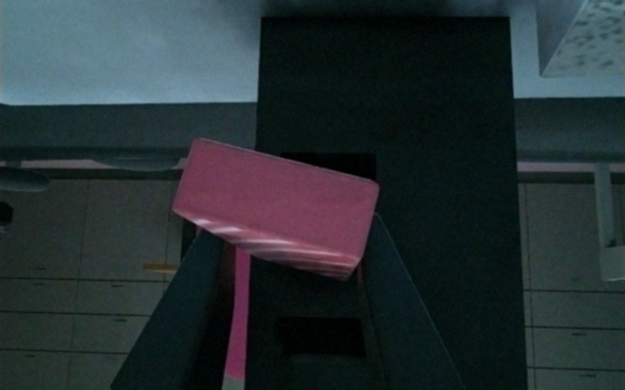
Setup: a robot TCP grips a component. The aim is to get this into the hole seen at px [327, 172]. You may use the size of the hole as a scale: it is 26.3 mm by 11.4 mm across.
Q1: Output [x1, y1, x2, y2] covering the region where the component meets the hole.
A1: [190, 20, 560, 390]
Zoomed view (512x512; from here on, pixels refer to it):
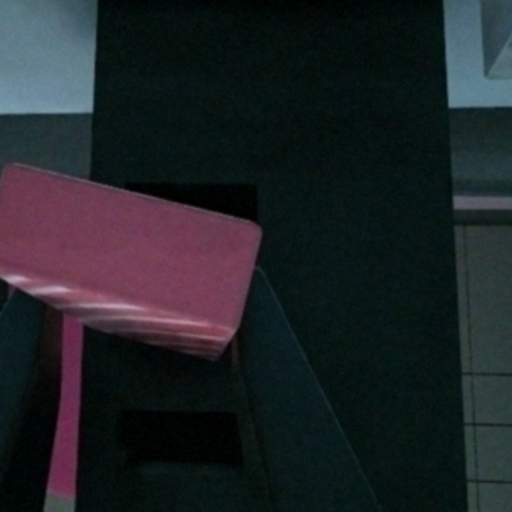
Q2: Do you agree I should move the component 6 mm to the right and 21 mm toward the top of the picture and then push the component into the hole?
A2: No. Twist the component 13° anticlockwise, as seen from its rear end. Then make that move, and push it straight in.
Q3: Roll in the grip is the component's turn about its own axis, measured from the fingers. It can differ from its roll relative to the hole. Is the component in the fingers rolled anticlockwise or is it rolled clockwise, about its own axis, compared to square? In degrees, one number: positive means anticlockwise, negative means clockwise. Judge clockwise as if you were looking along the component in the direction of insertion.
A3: -16
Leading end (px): (160, 318)
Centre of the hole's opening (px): (190, 211)
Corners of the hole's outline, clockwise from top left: (124, 182), (257, 184), (257, 240), (122, 238)
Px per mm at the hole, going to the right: 5.1
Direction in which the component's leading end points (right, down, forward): [0.04, 0.19, 0.98]
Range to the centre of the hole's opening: 14.8 cm
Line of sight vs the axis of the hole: 13°
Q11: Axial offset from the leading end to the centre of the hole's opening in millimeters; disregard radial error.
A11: Hard to tell from nearly end-on: roughly 0 to 8 mm. A side view would settle it.
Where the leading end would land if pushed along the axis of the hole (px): (160, 319)
